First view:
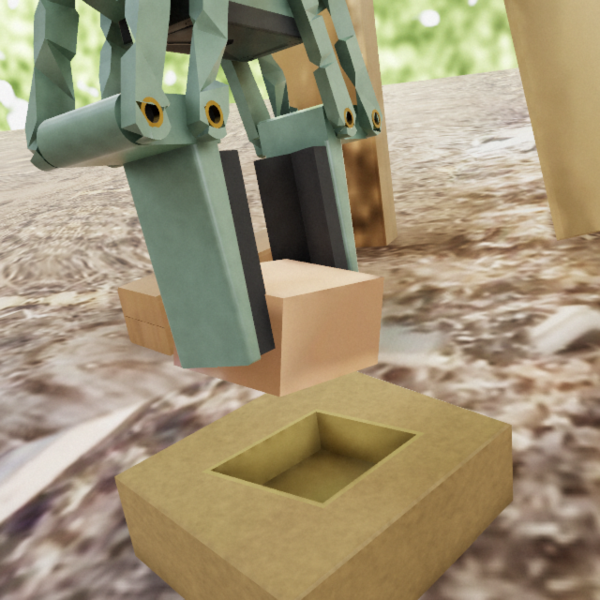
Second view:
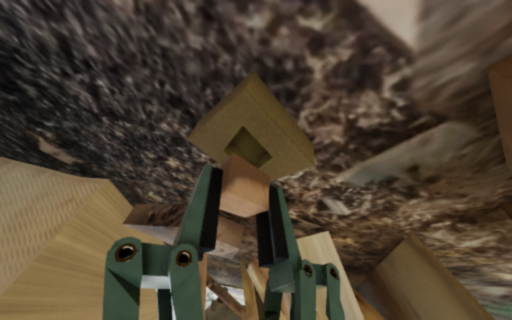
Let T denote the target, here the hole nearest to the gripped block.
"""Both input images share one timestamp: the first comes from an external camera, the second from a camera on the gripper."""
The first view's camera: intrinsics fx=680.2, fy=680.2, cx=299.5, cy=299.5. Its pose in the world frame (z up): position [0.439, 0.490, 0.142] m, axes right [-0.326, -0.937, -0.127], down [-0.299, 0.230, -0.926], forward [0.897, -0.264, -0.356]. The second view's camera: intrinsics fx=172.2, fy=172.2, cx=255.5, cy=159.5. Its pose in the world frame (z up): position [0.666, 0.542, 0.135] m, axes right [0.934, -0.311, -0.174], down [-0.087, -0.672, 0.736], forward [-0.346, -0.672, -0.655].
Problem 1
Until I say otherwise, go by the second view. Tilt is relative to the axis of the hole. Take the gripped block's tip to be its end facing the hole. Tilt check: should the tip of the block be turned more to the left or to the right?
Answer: right

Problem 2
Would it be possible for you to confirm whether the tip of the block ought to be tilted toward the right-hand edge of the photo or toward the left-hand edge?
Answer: It ought to be tilted toward the right-hand edge.

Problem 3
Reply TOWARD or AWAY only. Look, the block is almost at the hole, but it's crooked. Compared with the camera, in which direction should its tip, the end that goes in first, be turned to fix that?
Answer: AWAY

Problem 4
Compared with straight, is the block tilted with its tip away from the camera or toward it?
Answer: It's tilted with its tip toward the camera.

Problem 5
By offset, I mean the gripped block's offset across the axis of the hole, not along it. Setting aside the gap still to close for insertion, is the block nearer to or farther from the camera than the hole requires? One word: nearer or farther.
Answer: nearer
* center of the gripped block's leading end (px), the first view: (277, 364)
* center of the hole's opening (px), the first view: (314, 452)
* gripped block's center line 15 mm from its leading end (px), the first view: (279, 314)
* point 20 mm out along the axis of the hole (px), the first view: (306, 393)
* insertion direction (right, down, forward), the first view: [0.13, 0.93, 0.36]
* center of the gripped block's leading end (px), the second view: (242, 173)
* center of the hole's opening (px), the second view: (247, 153)
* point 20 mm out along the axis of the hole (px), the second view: (243, 170)
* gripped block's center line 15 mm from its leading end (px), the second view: (239, 192)
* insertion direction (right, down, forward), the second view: [0.17, -0.74, 0.65]
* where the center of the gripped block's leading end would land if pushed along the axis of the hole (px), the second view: (249, 147)
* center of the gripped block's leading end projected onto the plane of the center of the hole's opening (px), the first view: (291, 451)
